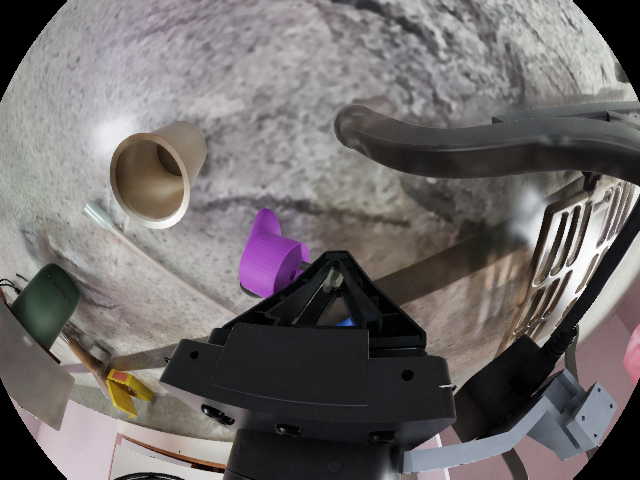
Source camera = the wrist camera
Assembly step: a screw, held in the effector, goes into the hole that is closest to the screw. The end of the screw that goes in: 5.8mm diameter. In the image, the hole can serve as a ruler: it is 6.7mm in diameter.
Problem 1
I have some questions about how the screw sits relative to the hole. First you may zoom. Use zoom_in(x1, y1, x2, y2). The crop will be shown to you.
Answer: zoom_in(260, 210, 360, 310)
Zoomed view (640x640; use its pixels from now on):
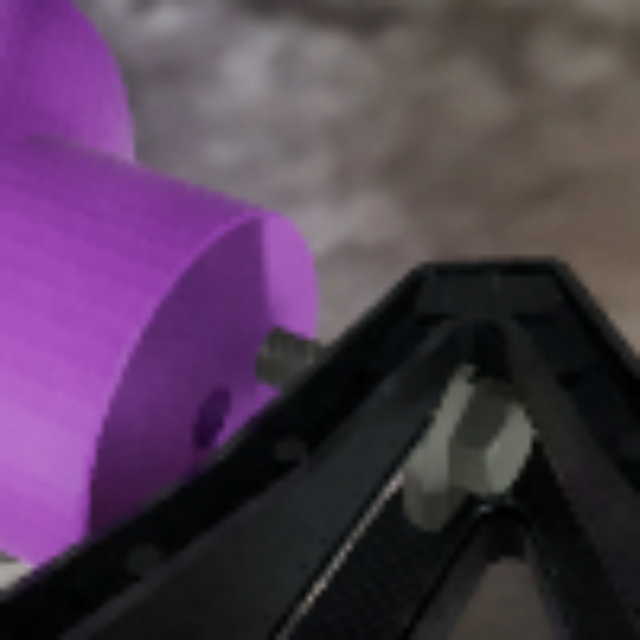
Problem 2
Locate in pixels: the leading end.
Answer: (265, 352)
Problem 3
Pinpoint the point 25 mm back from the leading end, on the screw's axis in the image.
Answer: (495, 440)
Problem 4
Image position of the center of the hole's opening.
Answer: (212, 417)
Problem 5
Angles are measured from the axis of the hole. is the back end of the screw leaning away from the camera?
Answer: no
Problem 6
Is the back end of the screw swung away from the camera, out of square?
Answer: No
